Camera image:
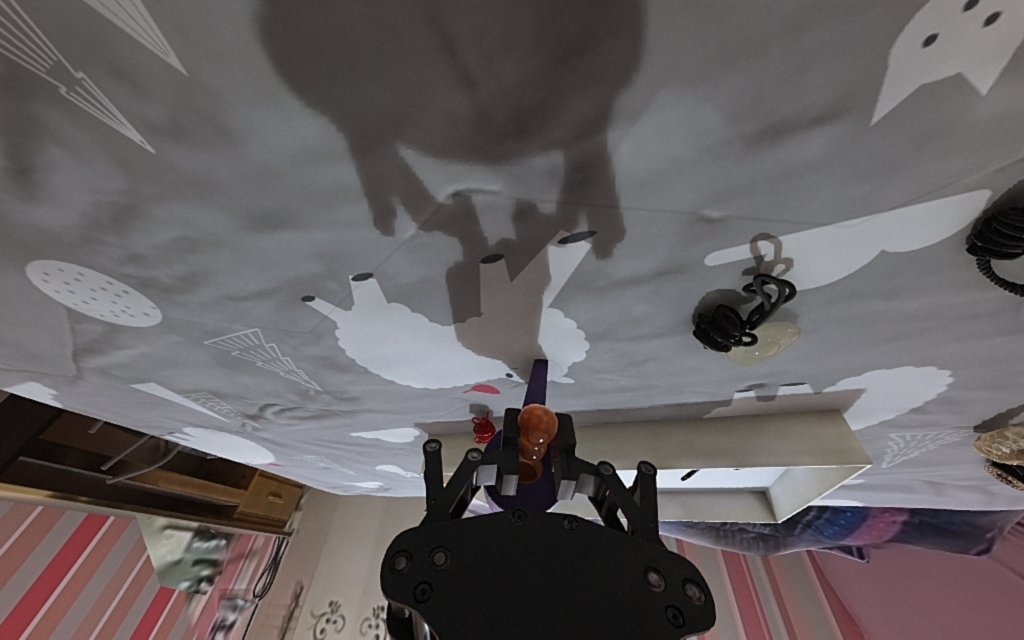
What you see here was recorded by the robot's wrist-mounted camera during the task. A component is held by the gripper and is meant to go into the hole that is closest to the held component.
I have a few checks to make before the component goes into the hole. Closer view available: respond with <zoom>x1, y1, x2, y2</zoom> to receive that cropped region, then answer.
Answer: <zoom>470, 390, 580, 500</zoom>
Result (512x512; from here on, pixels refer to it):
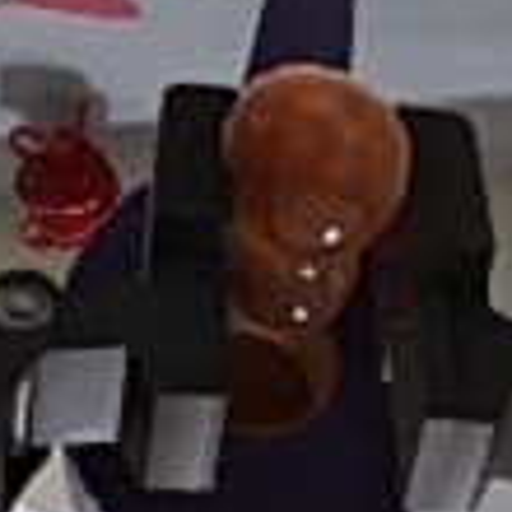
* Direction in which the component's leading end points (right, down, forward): [-0.14, 0.82, 0.55]
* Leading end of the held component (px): [265, 323]
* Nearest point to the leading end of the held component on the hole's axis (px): [255, 346]
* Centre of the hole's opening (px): [254, 351]
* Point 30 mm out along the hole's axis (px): [274, 259]
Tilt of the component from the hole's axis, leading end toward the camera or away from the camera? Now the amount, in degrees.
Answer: Toward, 18°
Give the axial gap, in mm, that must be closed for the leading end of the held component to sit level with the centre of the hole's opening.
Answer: Can't tell exactly when looking along the axis: about 0 to 11 mm. A look from the side would settle it.
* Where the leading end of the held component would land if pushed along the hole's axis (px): [264, 328]
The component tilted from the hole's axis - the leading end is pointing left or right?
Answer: Left
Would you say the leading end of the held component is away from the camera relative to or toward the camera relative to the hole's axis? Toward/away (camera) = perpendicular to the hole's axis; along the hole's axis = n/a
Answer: Away
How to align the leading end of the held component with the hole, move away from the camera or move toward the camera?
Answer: Toward
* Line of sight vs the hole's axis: 15°
